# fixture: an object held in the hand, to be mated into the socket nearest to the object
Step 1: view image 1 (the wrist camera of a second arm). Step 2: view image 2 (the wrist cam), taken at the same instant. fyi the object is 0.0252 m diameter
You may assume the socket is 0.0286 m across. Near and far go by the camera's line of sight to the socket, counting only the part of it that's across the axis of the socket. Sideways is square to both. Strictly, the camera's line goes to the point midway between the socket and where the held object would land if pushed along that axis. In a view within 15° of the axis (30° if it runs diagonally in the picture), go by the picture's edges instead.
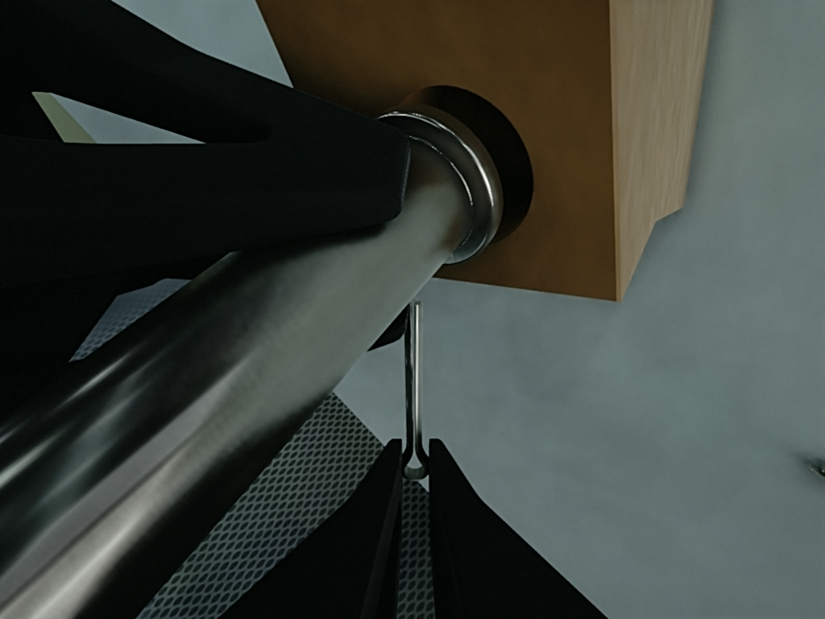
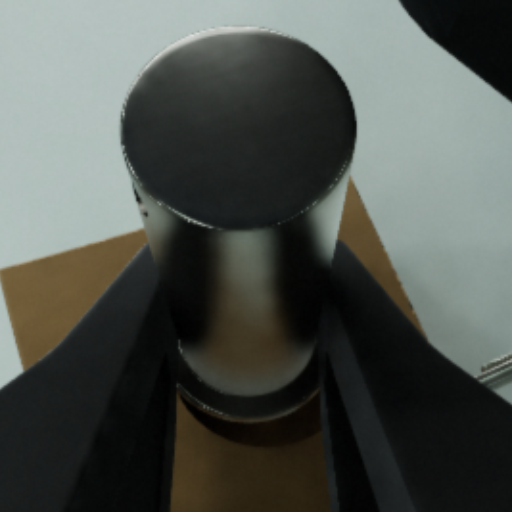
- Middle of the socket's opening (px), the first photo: (452, 175)
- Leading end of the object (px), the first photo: (429, 187)
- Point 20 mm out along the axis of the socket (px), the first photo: (384, 239)
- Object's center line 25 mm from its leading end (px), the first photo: (323, 284)
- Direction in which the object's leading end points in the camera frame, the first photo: [0.54, -0.64, 0.55]
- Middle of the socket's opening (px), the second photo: (265, 354)
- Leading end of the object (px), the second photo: (247, 337)
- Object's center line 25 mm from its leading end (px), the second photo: (245, 281)
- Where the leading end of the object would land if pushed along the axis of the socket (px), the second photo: (248, 352)
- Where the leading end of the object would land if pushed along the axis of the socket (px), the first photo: (455, 162)
